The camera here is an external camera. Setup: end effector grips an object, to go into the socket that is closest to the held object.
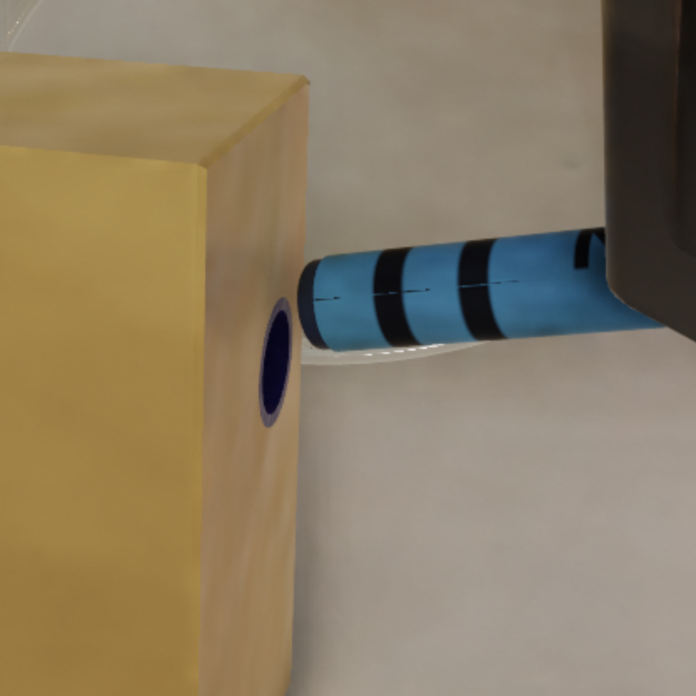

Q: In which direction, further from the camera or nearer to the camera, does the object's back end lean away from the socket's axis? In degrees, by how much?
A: nearer, 13.8 degrees
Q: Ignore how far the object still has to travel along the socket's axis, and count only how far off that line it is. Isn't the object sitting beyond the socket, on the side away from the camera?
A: No
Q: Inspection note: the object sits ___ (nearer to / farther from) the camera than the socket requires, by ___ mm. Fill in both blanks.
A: Nearer to, 2.0 mm
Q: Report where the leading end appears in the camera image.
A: [314, 305]
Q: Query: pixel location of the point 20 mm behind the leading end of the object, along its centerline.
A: [551, 284]
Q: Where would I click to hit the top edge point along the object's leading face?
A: [312, 260]
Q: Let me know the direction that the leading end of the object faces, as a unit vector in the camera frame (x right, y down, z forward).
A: [-0.86, 0.12, 0.50]
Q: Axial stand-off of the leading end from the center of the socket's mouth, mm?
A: 3.1 mm
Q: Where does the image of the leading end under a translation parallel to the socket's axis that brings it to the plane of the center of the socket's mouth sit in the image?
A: [277, 300]
